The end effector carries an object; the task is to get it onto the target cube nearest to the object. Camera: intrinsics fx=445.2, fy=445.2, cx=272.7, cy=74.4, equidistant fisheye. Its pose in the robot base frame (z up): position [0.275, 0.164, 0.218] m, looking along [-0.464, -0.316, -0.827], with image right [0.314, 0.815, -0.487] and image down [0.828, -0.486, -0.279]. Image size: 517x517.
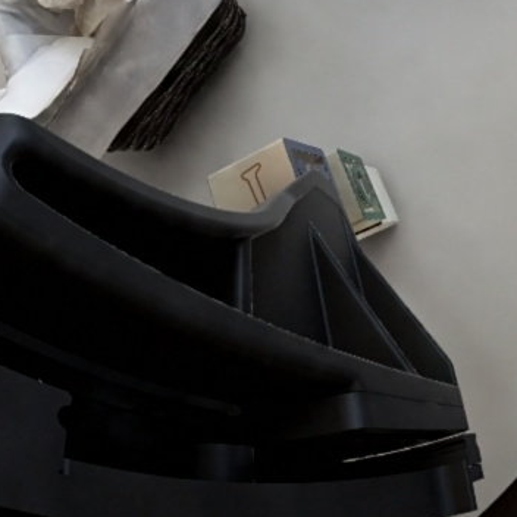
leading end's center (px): (300, 204)
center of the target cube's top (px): (315, 199)
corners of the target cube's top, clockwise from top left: (270, 180), (336, 147), (366, 219), (295, 249)
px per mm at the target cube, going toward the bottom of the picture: 2.6
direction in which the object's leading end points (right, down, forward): [0.52, 0.26, 0.81]
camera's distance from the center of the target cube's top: 17.1 cm
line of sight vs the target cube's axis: 24°
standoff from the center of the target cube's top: 10.4 mm
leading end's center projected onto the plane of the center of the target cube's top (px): (312, 204)
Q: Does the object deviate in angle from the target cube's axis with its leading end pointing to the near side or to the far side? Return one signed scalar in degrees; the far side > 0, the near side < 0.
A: -2
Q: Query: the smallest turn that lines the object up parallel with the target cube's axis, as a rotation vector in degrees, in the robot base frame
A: [-2, 0, 0]
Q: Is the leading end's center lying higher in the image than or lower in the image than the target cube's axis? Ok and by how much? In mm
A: 2.1 mm lower
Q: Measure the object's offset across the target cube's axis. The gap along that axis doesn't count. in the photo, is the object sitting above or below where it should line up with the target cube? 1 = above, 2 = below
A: 2
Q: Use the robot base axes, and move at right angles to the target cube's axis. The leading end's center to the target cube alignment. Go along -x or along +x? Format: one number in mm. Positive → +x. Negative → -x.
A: -1.4
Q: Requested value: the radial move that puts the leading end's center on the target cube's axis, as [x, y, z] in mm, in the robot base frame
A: [-1.4, 2.0, 0.0]
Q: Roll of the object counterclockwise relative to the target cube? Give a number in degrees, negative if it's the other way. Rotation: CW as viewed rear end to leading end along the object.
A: -1
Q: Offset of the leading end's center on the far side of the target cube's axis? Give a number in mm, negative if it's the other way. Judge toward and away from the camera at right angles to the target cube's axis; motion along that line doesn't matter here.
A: 1.2
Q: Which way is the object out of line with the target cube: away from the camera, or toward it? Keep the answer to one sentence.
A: It is out of line away from the camera.
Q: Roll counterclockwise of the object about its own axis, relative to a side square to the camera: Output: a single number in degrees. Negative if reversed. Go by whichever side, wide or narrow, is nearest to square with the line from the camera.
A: 24
